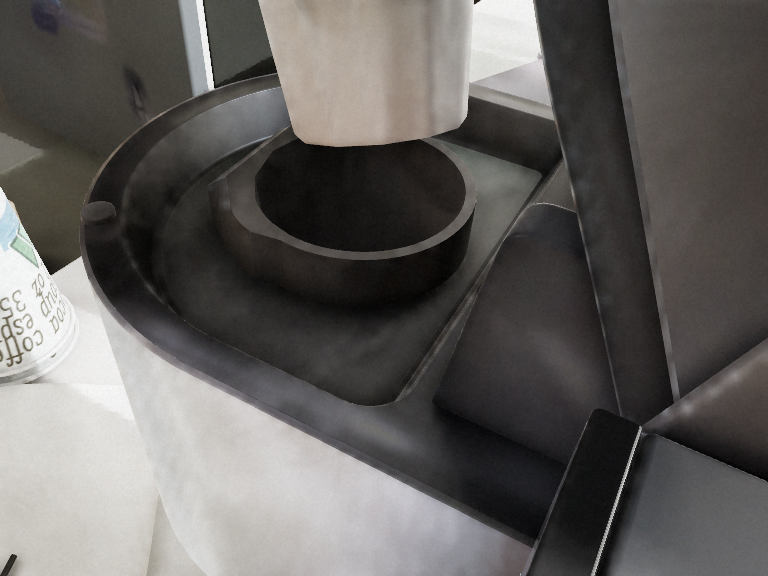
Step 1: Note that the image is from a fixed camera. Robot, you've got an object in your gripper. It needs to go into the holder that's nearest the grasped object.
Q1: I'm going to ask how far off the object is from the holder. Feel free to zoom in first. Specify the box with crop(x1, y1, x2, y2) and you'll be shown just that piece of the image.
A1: crop(240, 0, 620, 380)
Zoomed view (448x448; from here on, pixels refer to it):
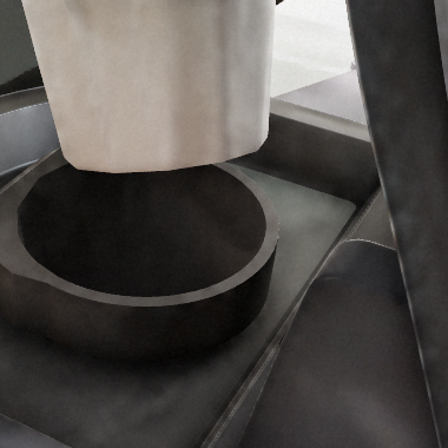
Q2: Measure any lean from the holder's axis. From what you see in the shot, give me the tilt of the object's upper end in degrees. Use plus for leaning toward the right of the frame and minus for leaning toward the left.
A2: -8°
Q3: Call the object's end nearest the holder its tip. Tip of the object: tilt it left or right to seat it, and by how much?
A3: Left by 8°
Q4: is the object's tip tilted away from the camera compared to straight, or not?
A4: no
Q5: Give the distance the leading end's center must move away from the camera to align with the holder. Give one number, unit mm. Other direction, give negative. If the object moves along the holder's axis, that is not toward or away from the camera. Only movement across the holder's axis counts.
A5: -8
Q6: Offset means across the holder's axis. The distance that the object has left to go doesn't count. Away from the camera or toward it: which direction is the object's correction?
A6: Toward the camera.
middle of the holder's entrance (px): (142, 216)
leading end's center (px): (166, 151)
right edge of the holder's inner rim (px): (265, 222)
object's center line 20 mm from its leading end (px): (155, 37)
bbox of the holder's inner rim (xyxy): [18, 153, 265, 296]
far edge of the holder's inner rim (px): (146, 153)
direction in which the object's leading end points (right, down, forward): [0.09, 0.91, 0.39]
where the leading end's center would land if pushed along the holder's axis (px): (163, 194)
